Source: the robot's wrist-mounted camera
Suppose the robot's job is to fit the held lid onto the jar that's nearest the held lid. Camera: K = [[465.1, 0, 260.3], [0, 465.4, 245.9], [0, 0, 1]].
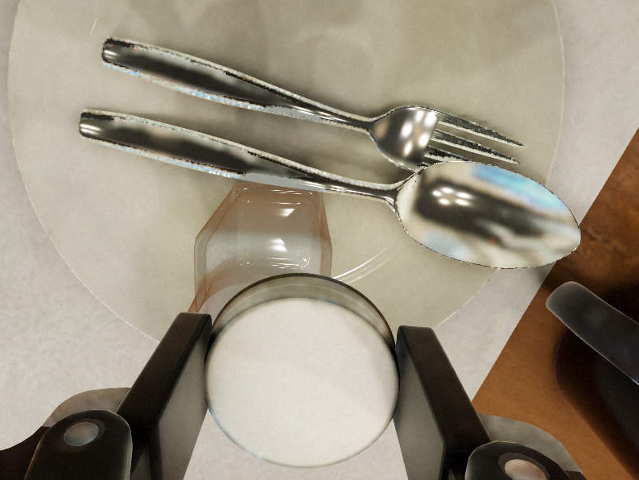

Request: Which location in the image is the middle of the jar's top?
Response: x=252, y=339
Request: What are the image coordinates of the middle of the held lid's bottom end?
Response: x=299, y=360
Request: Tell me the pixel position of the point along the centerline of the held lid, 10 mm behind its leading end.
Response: x=299, y=384
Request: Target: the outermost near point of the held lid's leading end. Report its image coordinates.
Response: x=311, y=272
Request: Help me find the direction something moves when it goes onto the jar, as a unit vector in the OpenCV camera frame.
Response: [0.09, -0.31, 0.95]
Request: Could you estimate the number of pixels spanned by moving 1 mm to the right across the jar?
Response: 3.8
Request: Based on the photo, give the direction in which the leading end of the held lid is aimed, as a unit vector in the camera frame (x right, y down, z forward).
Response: [0.09, -0.29, 0.95]
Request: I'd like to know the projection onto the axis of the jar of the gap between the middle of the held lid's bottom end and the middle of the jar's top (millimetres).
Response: 12.9
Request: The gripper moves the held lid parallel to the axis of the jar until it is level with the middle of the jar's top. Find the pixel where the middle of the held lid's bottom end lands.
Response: x=300, y=333
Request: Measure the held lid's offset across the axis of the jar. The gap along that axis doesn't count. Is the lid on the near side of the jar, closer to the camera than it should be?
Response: Yes
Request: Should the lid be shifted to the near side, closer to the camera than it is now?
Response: No
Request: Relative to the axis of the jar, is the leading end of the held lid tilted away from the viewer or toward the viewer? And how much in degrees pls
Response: 1.4° away
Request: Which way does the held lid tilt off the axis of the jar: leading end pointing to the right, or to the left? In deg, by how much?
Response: 0.3° right
